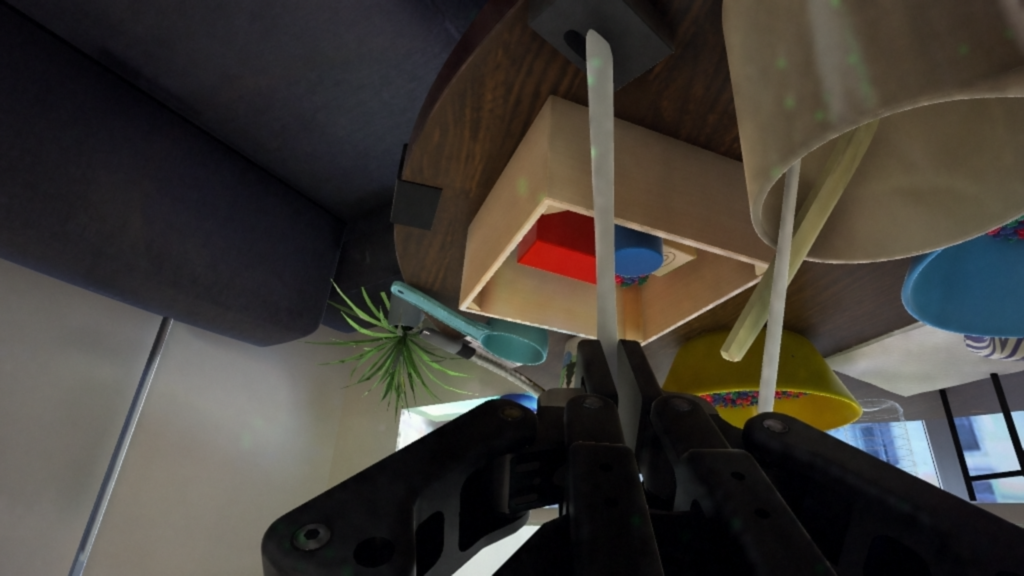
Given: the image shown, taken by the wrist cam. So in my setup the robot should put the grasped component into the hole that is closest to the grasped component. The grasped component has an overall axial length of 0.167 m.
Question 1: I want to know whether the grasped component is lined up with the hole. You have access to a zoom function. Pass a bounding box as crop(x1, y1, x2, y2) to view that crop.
crop(520, 0, 700, 180)
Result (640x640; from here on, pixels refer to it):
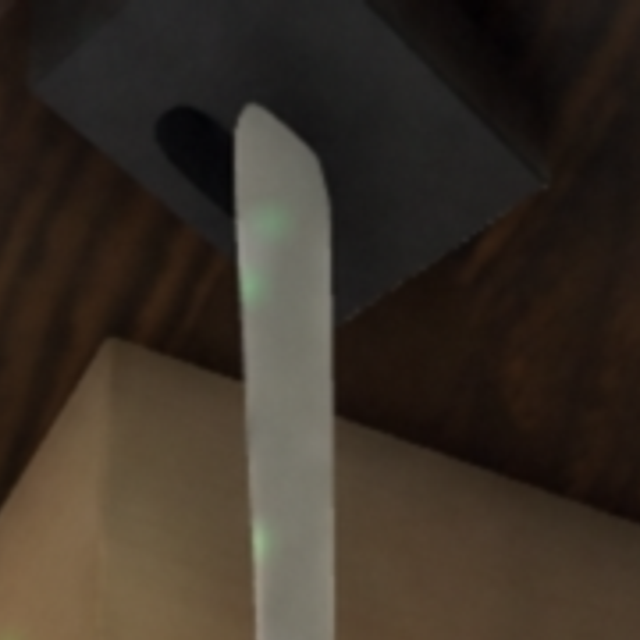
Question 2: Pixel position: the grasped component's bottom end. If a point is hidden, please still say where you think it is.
(281,137)
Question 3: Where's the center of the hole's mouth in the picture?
(221,168)
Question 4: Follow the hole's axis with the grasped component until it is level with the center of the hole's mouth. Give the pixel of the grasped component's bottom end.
(281,103)
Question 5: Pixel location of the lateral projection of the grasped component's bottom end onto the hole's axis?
(220,201)
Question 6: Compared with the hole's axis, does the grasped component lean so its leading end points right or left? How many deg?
1° left
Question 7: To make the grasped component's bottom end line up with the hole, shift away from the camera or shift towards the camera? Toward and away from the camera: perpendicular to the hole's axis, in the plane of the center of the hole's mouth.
Away
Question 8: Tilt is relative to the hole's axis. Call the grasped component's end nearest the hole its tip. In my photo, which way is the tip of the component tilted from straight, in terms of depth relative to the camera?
Toward the camera
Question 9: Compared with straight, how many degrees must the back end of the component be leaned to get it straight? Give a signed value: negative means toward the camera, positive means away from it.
-4°
